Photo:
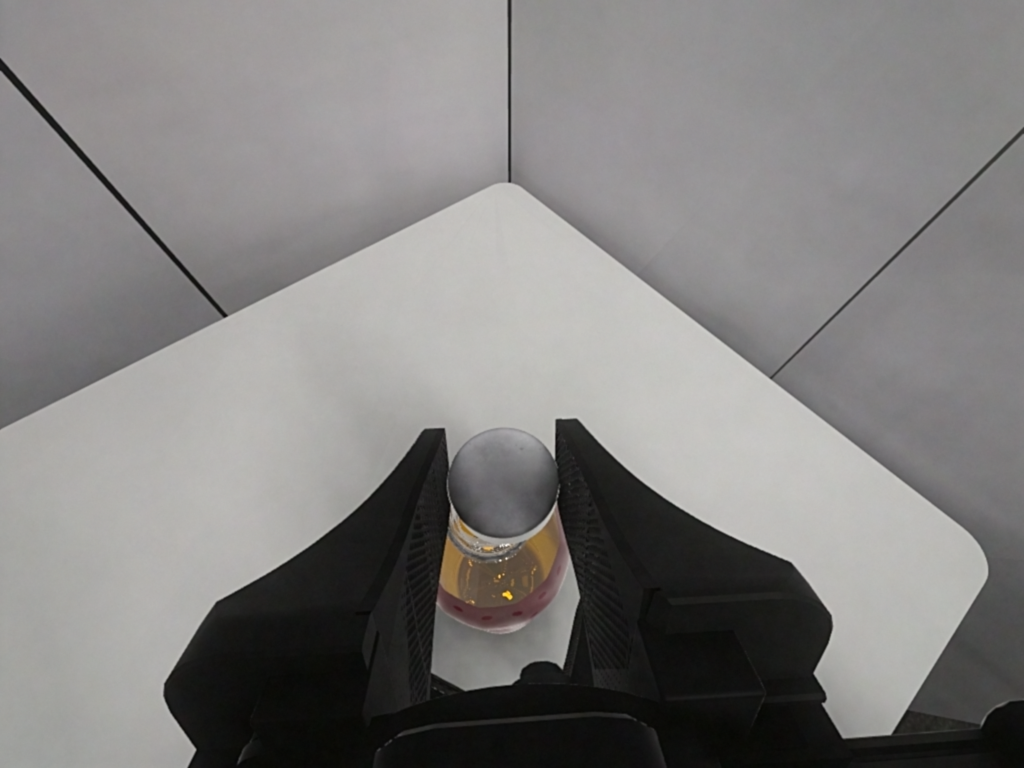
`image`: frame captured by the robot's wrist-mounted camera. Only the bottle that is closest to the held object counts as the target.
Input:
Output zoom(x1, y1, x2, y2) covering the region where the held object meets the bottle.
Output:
zoom(420, 390, 640, 610)
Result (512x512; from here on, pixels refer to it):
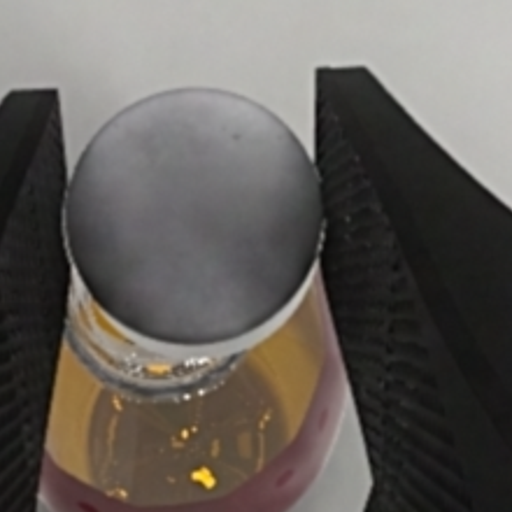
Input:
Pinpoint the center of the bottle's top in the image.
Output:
(156,254)
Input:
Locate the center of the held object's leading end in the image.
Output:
(197,232)
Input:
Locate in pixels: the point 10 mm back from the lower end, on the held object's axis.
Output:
(194,211)
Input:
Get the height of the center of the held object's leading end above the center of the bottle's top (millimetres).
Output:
5 mm
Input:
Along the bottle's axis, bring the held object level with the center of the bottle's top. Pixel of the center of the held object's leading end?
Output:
(198,244)
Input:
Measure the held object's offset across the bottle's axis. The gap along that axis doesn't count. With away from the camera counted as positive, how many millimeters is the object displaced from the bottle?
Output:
1 mm
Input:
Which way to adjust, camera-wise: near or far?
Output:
Near.
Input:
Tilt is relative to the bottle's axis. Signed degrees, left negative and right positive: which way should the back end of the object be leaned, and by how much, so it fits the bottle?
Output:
+2°
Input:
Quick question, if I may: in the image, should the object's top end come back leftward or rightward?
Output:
It should come back 2° rightward.
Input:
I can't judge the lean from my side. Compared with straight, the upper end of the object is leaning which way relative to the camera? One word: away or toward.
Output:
toward
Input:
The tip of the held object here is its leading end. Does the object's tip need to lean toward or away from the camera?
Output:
It needs to lean toward the camera.
